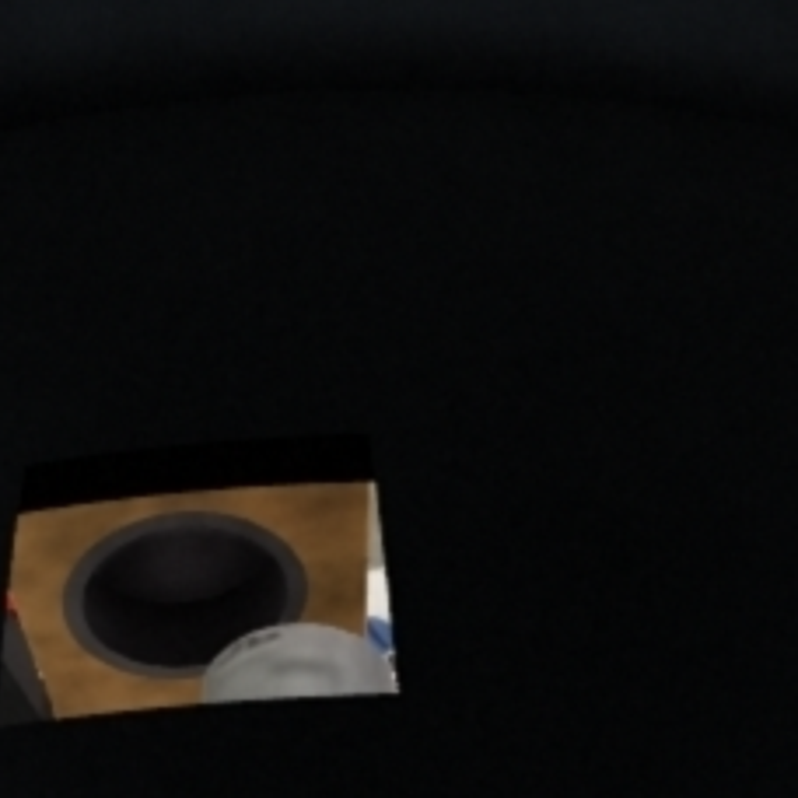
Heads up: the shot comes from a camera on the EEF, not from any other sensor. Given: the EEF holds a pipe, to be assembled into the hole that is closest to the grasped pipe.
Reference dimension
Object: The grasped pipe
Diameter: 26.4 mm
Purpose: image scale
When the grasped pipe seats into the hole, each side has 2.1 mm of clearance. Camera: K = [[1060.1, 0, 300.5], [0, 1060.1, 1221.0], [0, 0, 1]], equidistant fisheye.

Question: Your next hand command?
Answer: Swing the pipe's back end 5° right and 5° to the far side, pivoting on its leading end. Move the pipe 14.4 mm left. Then slide it straight in.
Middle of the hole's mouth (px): [185, 601]
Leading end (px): [298, 691]
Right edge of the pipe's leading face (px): [395, 688]
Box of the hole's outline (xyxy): [82, 527, 288, 667]
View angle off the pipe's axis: 45°
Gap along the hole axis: 21.8 mm
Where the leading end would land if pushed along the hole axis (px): [282, 586]
